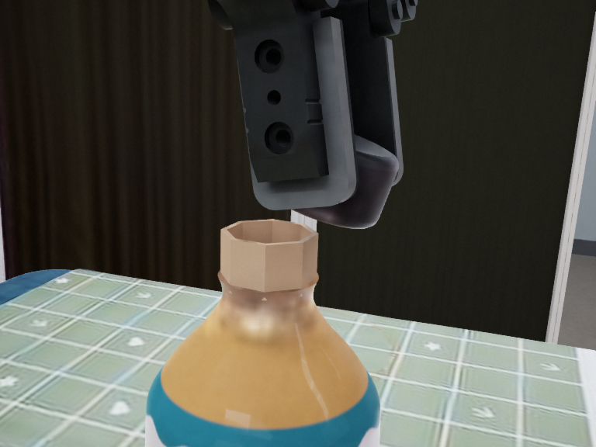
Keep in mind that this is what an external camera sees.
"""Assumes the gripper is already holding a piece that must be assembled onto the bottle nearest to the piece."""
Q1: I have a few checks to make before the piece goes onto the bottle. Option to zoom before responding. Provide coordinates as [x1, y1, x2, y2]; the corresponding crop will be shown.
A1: [160, 50, 460, 350]
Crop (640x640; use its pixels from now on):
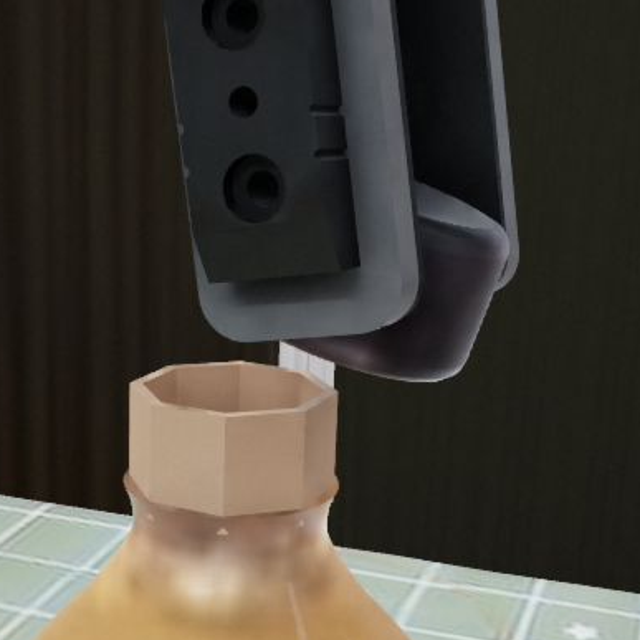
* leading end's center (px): (336, 332)
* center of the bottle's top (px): (233, 386)
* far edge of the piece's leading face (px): (334, 300)
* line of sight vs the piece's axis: 76°
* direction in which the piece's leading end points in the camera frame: [-0.32, 0.91, 0.28]
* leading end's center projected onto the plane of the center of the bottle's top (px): (332, 402)
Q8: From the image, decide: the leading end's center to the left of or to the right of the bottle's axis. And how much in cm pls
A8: right, 1.2 cm
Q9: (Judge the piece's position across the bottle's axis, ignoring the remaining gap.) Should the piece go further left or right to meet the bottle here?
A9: left
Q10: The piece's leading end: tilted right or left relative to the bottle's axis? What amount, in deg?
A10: left, 16°
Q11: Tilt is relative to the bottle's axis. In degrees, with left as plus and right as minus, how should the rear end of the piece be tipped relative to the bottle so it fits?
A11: +16°
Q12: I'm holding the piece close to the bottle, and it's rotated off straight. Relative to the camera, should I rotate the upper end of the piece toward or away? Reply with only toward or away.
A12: away
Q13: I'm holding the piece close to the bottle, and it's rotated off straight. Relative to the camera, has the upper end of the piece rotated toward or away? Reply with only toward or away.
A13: toward
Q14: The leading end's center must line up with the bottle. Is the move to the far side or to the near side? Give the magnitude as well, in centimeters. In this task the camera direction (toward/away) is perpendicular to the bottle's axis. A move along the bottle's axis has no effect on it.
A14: far side, 0.5 cm
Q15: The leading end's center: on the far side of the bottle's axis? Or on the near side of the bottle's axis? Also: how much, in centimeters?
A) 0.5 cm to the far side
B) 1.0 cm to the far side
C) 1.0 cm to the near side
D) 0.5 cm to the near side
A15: D
